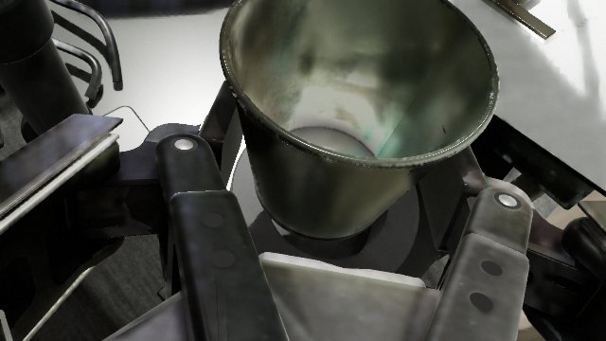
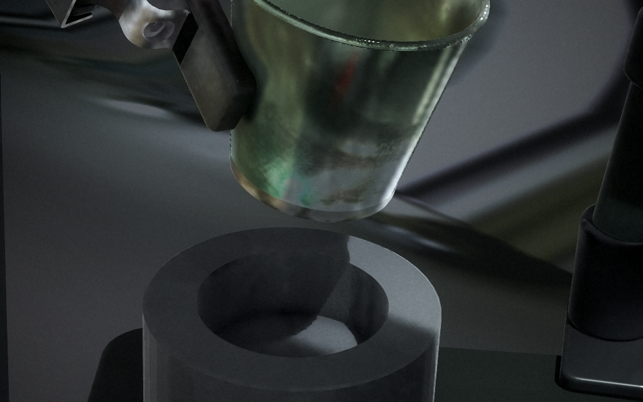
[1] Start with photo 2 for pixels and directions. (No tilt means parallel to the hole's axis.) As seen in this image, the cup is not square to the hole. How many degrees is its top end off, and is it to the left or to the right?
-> 9.4 degrees, to the right
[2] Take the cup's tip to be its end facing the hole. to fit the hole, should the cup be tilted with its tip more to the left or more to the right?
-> right
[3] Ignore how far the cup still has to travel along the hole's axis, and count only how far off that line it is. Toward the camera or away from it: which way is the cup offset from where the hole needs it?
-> Away
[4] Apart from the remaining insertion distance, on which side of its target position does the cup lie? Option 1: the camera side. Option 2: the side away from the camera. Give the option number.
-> 2
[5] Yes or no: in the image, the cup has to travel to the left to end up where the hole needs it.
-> Yes
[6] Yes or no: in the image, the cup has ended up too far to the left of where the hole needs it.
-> No
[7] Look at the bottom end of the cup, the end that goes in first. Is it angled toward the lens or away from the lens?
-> away
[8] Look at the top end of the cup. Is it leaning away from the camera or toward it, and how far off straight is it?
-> Toward the camera, 4.7 degrees
